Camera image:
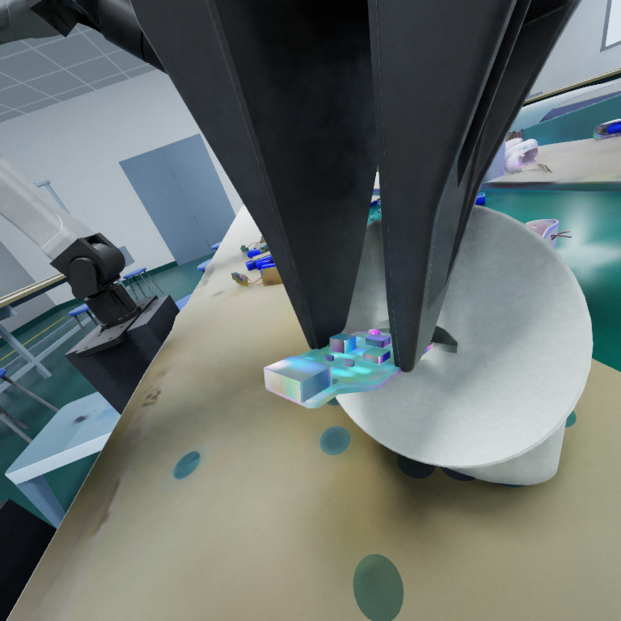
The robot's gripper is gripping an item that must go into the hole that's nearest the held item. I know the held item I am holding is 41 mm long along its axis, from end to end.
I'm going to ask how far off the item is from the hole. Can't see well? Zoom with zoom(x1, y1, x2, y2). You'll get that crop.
zoom(210, 200, 460, 450)
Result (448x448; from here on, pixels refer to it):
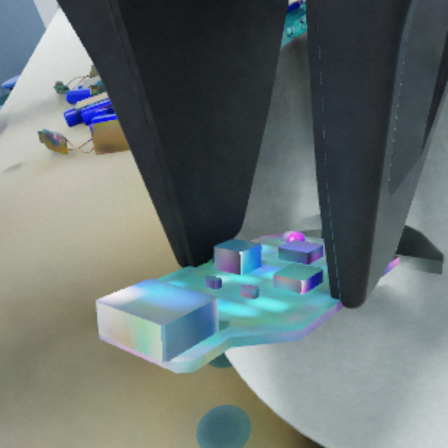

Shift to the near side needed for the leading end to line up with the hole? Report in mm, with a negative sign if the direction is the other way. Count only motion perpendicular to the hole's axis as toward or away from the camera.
0

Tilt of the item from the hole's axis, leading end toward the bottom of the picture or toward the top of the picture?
up

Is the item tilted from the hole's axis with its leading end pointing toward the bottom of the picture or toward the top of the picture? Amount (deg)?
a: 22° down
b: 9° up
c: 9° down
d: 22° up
b

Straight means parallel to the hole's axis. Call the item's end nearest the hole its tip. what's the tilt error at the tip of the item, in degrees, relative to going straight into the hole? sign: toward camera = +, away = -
+2°

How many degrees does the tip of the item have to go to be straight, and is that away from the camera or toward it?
2°, away from the camera
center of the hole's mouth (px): [355, 236]
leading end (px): [333, 241]
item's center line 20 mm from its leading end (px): [259, 279]
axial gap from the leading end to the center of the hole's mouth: 7 mm
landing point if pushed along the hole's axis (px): [353, 238]
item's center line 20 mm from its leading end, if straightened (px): [259, 251]
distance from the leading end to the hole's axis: 0 mm
